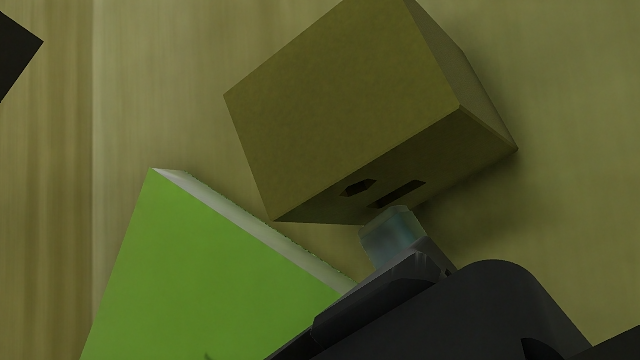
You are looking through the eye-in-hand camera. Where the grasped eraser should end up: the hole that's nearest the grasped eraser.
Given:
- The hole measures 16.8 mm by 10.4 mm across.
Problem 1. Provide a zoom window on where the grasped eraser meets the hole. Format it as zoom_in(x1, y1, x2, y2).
zoom_in(300, 110, 460, 270)
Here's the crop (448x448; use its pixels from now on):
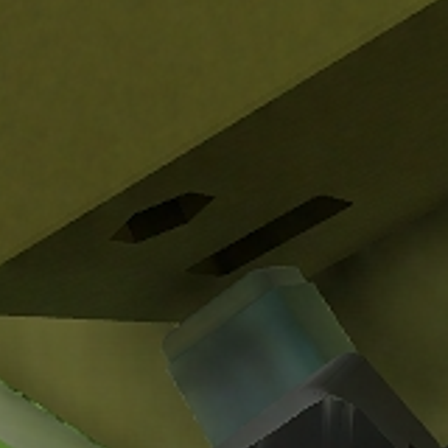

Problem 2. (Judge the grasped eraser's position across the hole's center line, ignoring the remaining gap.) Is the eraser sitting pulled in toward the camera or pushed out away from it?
Pushed out away from the camera, 4.2 mm.

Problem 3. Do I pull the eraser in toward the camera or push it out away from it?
Pull it in toward the camera, 4.2 mm.

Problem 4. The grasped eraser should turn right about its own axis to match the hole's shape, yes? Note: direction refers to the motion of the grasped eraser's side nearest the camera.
yes

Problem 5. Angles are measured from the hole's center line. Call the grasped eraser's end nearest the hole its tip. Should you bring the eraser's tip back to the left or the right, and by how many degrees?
The right, 7°

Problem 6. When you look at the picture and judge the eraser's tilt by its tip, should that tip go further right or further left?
The tip should go further right.

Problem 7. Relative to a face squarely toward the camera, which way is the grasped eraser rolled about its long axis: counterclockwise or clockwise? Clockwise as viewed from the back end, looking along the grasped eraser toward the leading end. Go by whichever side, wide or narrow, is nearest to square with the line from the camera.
counterclockwise

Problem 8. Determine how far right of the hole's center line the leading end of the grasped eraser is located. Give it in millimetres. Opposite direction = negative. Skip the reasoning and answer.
-7.0

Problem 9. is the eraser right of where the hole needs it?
no

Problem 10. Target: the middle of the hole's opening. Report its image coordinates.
(268, 237)

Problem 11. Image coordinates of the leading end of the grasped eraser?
(224, 301)

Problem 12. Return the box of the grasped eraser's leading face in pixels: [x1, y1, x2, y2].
[153, 260, 296, 342]

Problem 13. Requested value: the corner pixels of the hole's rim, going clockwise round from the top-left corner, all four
(181, 272), (319, 193), (355, 203), (223, 276)

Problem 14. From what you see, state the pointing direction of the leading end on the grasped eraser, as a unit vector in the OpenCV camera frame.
[-0.48, -0.82, 0.32]

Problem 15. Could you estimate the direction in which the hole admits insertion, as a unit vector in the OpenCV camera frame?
[-0.37, -0.87, 0.32]

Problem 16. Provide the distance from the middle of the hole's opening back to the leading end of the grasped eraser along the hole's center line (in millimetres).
3.4 mm

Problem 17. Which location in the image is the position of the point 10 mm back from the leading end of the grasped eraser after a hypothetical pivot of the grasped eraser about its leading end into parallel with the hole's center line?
(263, 387)

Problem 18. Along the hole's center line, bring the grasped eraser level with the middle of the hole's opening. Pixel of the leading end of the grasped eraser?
(212, 273)

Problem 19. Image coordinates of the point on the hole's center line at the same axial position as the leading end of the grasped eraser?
(282, 266)

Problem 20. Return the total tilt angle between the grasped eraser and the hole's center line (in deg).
7°
